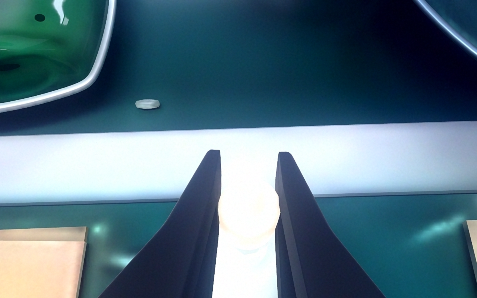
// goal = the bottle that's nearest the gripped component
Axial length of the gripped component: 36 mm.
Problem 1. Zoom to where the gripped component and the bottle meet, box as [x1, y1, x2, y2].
[200, 110, 360, 270]
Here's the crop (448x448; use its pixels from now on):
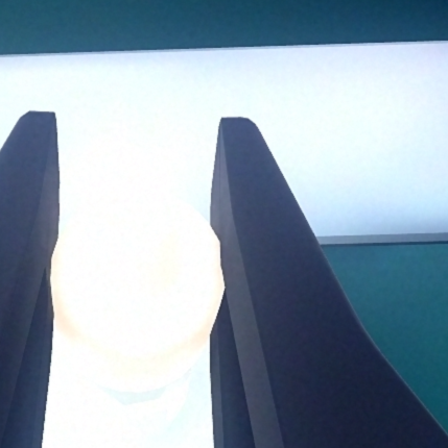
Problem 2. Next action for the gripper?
Tilt the gripped component's upper end 3 degrees toward the top of the picture, pivoting on its leading end. Shift the gripped component 0.0036 m toward the bottom of the picture. Then slide it straight on.
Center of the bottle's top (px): (132, 360)
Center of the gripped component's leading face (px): (133, 311)
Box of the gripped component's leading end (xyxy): [54, 235, 211, 392]
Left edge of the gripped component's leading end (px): (53, 312)
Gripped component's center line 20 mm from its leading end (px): (133, 263)
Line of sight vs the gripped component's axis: 13 degrees
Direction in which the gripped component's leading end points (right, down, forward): [0.02, 0.40, 0.92]
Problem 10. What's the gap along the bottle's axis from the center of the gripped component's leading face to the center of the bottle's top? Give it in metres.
Unclear from nearly end-on: probably 0.0010 to 0.0150 m. A side view would help.
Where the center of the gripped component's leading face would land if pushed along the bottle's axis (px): (133, 328)
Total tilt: 3 degrees
